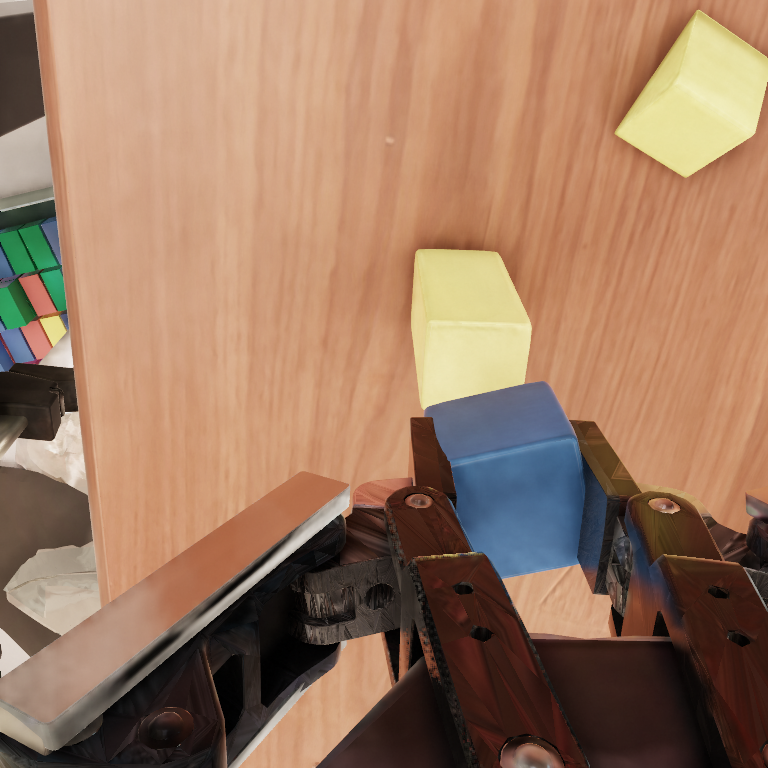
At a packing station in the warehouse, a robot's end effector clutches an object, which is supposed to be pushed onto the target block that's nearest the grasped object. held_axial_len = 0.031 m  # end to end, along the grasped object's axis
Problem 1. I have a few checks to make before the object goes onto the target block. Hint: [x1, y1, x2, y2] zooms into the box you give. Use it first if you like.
[320, 300, 680, 660]
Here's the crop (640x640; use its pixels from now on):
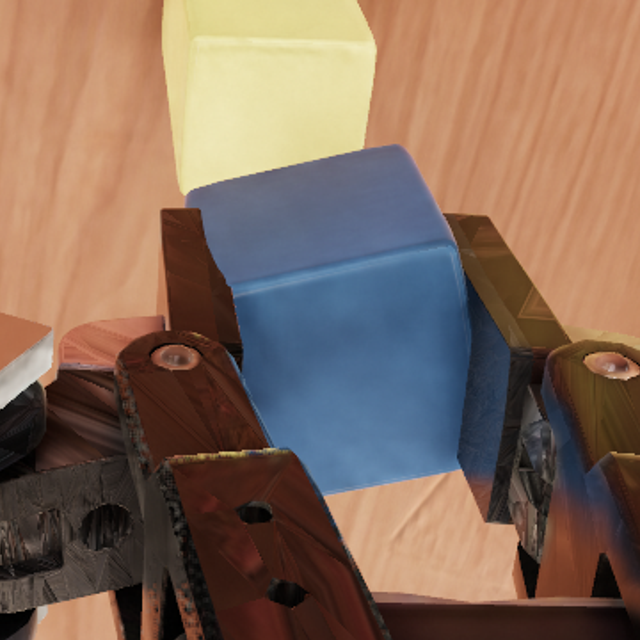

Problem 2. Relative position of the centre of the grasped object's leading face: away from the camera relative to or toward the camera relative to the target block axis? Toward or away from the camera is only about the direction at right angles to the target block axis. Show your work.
Leading end at [311, 261], target block at [276, 125]
Gap along the axis ≈ 34.1 mm
Pushed straight on, it lands at [278, 138]
Its miss has a component of 13.1 px away from the camera
Scale that way ≈ 5.51 px/mm
Offset = 13.1 / 5.51 = 2.4 mm
Answer: away

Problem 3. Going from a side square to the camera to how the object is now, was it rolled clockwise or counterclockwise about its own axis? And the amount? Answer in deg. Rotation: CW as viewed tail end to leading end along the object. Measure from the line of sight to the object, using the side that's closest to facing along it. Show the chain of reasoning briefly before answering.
Across its leading end, its midline runs from [202, 283] to [421, 238]
Square to the camera, that would run from [203, 289] to [420, 232]
So it's rolled about 4° clockwise
Answer: 4° clockwise

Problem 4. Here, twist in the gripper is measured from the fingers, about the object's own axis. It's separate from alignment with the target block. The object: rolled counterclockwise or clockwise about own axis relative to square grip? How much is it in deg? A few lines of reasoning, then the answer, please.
Across its leading end, its midline runs from [202, 283] to [421, 238]
Square in the fingers, that would run from [199, 258] to [422, 265]
So it's rolled about 15° counterclockwise
Answer: 15° counterclockwise

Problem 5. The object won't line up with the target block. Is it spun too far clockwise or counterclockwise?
It's spun 16° too far counterclockwise.

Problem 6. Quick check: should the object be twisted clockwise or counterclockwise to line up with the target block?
clockwise

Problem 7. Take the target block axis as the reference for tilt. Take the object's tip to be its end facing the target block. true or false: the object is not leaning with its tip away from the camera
false

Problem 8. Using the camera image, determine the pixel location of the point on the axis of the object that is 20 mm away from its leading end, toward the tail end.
[332, 337]

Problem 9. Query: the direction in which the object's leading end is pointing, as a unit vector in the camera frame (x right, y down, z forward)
[0.01, -0.38, 0.93]
